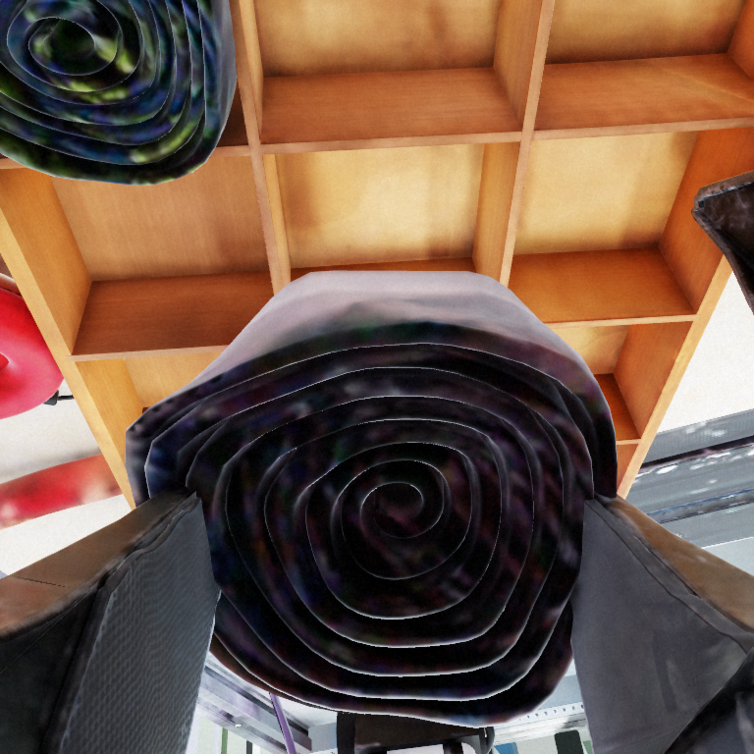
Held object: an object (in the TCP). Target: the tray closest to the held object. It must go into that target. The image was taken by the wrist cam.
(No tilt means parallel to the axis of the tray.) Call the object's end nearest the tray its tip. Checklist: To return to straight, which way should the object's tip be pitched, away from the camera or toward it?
The tip should be pitched 32.6° toward the camera.
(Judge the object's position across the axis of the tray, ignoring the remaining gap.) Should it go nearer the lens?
No
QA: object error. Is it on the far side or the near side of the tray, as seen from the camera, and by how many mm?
Near side, 3 mm
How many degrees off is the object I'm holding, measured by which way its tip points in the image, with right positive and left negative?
2.5°
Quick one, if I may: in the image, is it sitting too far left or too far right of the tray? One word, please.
left
